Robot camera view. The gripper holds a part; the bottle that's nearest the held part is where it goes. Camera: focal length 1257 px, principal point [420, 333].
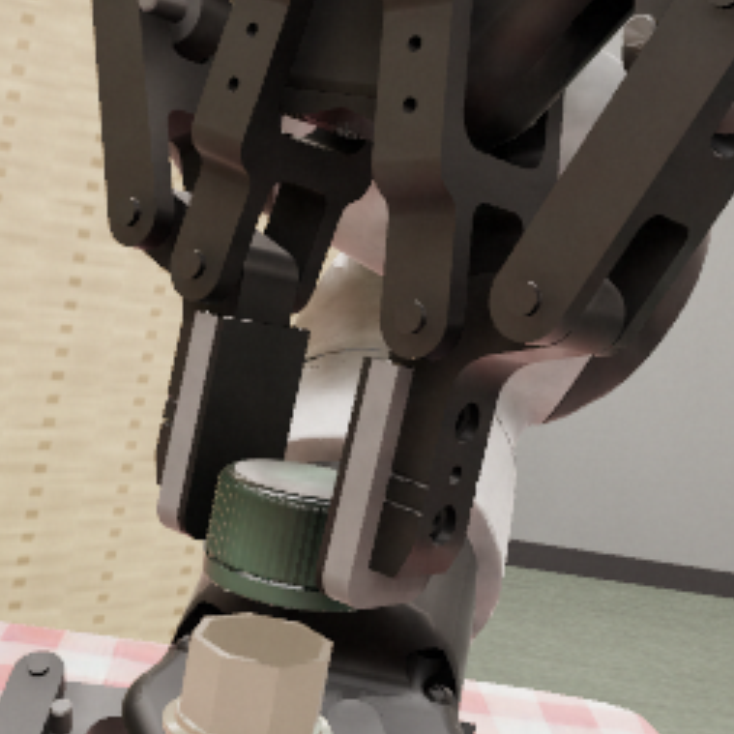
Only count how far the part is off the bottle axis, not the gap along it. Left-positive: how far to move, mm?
2.9 mm
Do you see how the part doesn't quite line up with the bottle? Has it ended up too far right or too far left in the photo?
It's ended up too far right.
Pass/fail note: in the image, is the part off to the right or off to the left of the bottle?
Off to the right
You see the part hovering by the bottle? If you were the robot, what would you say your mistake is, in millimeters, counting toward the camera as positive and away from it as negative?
+3.3 mm
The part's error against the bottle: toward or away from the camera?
Toward
